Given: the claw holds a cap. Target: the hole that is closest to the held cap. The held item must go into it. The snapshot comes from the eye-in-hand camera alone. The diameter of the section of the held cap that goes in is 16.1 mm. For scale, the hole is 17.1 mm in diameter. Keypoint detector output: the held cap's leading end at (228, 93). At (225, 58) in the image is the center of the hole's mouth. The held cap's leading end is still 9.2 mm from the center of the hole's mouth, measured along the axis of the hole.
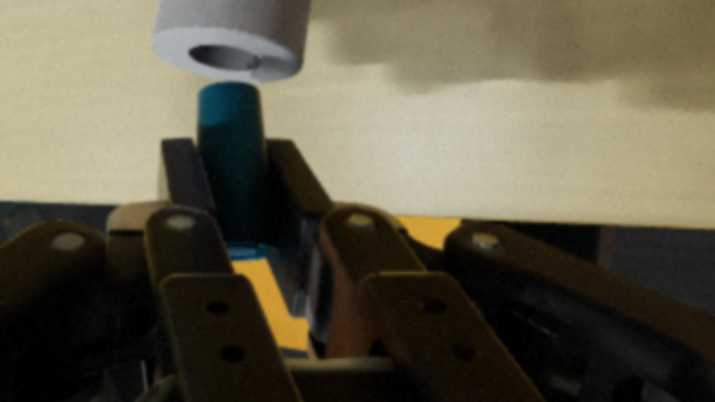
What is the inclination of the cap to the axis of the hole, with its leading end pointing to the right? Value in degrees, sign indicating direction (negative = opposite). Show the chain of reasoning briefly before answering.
Leading end at (228, 93)
30 mm back along its center line: (234, 227)
If it were straight, that would be at (207, 227)
The difference has a component of 25.9 px to the right
At about 4.84 px/mm, that's 25.9 / 4.84 = 5.4 mm
Its tail end leans asin(5.4 / 30) = 10° that way, so its leading end points to the left
=> -10

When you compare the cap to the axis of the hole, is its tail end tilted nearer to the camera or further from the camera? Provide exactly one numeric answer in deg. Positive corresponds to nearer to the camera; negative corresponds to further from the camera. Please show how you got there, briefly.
If it were straight, the cap would be seen about 74° from end-on
It's seen about 67° from end-on
Its tail end leans 74 - 67 = 7° nearer to the camera, so its leading end points further from the camera
=> 7
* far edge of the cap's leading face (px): (227, 105)
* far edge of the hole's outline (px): (223, 69)
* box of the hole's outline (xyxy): [188, 44, 262, 70]
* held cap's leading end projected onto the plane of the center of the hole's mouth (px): (234, 54)
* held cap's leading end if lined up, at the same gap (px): (219, 96)
